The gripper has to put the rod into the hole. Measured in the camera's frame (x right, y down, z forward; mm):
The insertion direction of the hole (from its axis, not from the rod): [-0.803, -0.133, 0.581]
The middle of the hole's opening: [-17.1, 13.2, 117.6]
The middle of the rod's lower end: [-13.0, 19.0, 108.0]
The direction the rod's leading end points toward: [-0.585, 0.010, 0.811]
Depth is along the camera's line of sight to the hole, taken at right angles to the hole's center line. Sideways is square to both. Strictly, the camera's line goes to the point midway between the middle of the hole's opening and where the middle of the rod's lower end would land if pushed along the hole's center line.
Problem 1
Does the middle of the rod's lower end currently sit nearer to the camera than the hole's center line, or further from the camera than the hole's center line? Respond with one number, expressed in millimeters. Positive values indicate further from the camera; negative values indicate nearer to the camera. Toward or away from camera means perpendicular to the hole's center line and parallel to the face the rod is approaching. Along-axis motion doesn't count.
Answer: -3.7
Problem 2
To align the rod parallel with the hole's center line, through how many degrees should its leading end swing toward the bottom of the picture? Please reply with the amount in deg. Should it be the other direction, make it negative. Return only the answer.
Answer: -2
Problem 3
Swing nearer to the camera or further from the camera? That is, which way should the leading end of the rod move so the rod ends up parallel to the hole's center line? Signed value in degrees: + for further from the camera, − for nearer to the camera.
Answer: -20
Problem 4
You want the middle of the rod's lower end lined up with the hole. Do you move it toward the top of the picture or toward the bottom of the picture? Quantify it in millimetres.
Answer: 6.0 mm up
